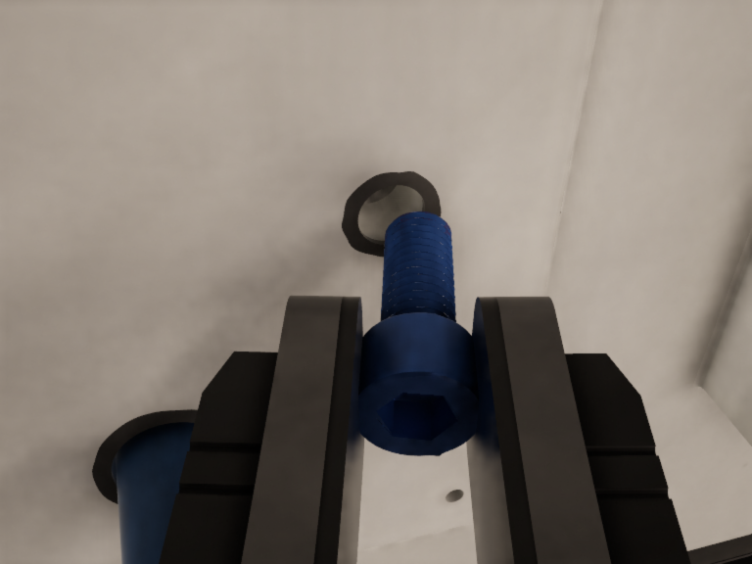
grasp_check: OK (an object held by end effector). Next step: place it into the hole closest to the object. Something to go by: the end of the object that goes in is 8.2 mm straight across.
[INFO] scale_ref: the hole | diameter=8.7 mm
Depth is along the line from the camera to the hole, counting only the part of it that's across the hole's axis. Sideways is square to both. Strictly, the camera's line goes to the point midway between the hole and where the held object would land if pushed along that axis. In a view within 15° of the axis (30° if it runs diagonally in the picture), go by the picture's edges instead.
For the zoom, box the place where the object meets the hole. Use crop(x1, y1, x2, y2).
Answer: crop(280, 180, 640, 540)
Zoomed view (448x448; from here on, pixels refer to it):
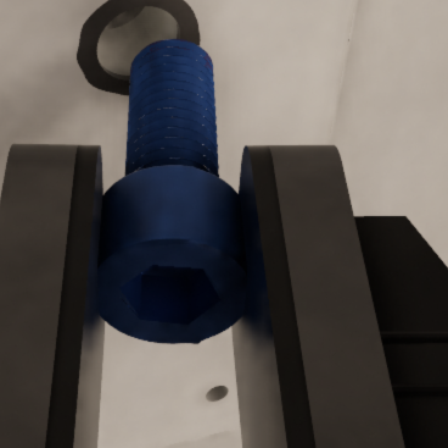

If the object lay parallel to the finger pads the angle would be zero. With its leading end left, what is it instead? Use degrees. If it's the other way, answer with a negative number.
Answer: -1

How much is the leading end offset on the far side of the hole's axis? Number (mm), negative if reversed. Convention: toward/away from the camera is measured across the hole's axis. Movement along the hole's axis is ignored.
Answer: 1.3

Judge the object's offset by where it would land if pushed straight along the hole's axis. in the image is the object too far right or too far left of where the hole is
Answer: too far right

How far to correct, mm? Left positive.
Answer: 1.6 mm

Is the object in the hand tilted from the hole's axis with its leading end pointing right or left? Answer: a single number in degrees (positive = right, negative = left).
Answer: 18

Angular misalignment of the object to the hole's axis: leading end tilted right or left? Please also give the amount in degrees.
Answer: Right, 18°
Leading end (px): [171, 69]
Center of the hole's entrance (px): [138, 44]
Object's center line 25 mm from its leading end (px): [169, 260]
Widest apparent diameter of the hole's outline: 87 px
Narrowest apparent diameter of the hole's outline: 69 px
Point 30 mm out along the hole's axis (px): [252, 249]
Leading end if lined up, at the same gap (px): [152, 68]
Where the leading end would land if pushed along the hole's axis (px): [157, 45]
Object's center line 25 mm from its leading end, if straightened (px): [271, 243]
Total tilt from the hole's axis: 19°
